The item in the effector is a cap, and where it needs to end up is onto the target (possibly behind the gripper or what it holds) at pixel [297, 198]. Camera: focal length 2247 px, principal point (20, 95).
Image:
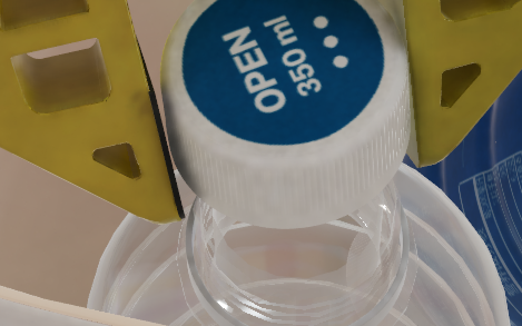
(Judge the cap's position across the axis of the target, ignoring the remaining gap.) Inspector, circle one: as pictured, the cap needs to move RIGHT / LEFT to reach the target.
Right
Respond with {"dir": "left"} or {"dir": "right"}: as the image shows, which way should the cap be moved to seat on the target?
{"dir": "right"}
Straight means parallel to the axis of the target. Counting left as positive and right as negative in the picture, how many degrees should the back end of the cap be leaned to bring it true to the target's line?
-3°
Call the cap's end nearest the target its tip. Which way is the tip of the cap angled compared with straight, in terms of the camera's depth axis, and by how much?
Toward the camera, 6°
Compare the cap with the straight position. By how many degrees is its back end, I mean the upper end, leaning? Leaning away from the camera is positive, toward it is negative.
+6°
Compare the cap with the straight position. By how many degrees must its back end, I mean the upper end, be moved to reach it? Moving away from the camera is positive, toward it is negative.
-6°
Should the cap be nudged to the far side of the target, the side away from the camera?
No
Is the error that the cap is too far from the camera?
Yes
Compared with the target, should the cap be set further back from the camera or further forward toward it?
Further forward
